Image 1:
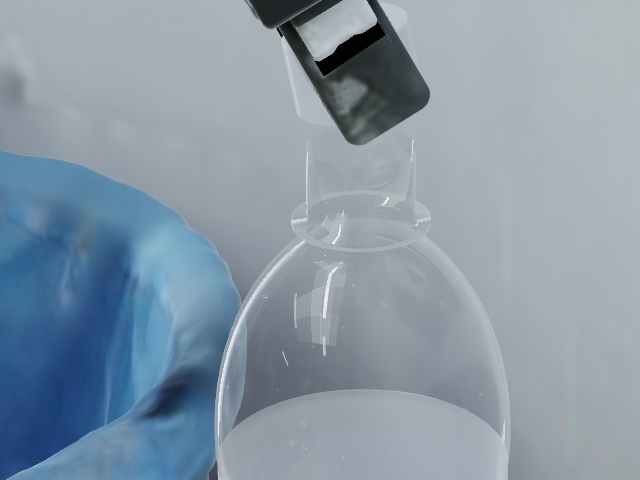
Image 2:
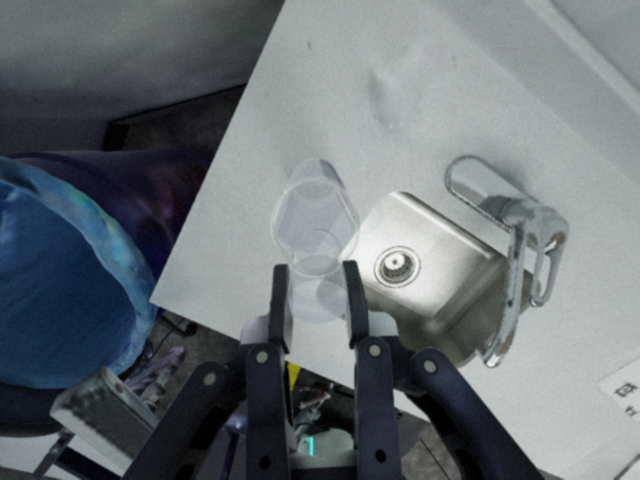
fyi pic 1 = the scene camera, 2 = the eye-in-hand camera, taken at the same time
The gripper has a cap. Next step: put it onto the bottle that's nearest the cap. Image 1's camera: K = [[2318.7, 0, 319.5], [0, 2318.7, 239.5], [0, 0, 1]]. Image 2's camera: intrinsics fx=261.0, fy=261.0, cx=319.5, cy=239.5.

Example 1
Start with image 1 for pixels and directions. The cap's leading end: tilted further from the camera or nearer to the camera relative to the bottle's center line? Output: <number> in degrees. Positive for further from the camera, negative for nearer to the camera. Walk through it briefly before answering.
If it were straight, the cap would be seen about 69° from end-on
It's seen about 67° from end-on
Its back end leans 69 - 67 = 2° nearer to the camera, so its leading end points further from the camera
Answer: 2
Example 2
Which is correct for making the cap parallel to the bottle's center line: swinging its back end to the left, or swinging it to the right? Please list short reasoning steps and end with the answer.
Leading end at (359, 97)
10 mm back along its center line: (351, 57)
If it were straight, that would be at (359, 56)
The difference has a component of 8.0 px to the left
At about 4.39 px/mm, that's 8.0 / 4.39 = 1.8 mm
Its back end leans asin(1.8 / 10) = 10° that way, so its leading end points to the right
Answer: right
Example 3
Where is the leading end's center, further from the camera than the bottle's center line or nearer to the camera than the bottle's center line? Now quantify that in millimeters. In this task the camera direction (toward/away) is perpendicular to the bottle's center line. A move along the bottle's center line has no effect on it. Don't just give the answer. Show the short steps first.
Image 1: leading end at (359, 97), bottle at (360, 215)
Image 2: leading end at (317, 277), bottle at (315, 253)
Let g be the gap along the axis, d the offset away from image 1's camera, and s the offset to the right in image 1
s ≈ -0.2 mm
In image 1 it looks 27.1 mm out along the axis: 0.92 g + 0.4 d = 27.1
In image 2 it looks 0.5 mm across the axis (right is positive): -0.98 d + 0.18 s = 0.5
Solving: g = 29.7 mm, d = -0.5 mm
Answer: 0.5 mm nearer
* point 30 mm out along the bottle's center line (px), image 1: (360, 95)
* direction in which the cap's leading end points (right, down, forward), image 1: [0.20, 0.88, 0.44]
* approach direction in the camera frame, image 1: [0.01, 0.91, 0.41]
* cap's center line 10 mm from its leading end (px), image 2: (317, 291)
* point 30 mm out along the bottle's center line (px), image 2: (316, 277)
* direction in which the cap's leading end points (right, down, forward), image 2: [-0.03, -0.54, 0.84]
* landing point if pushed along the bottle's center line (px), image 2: (316, 253)
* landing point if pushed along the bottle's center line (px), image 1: (360, 216)
